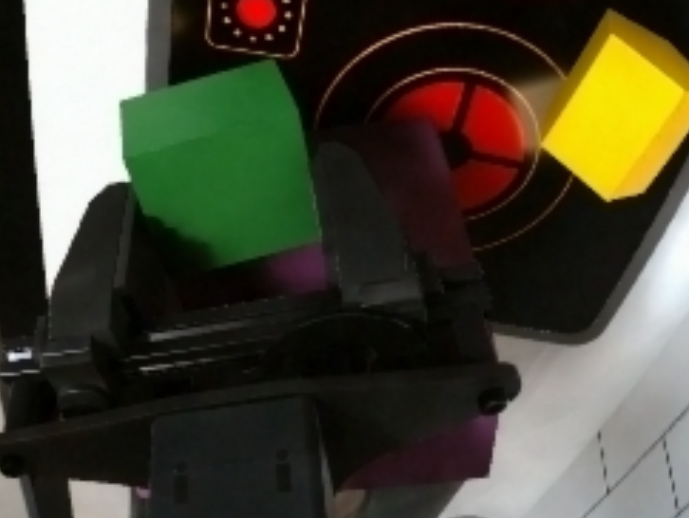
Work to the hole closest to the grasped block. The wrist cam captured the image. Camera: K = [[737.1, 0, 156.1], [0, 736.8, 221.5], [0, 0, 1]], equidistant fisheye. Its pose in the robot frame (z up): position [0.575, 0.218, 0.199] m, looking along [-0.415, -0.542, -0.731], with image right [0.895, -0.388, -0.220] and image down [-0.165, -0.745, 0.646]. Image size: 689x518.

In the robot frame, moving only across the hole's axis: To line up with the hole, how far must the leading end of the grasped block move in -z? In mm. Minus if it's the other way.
-18.9
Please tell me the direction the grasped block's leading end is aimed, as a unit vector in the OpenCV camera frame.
[0.28, 0.75, 0.60]
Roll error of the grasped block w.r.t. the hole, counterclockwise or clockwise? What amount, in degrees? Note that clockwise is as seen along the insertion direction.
counterclockwise, 12 degrees
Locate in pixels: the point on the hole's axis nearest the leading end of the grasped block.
(241, 279)
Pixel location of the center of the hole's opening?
(249, 311)
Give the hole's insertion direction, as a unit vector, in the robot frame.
[-0.14, -0.99, 0.00]
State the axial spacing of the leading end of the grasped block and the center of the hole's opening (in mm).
10.8 mm
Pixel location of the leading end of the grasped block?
(237, 227)
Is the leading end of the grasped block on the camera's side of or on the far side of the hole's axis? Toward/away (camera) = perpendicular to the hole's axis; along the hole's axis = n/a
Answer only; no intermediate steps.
far side
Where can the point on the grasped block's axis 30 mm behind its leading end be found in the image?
(209, 128)
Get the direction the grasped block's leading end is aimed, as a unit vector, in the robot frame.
[-0.12, -0.99, -0.01]
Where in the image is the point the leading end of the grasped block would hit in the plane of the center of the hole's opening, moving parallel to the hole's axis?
(245, 258)
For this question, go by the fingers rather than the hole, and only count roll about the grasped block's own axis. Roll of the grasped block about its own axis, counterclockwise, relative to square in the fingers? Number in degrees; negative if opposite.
+7
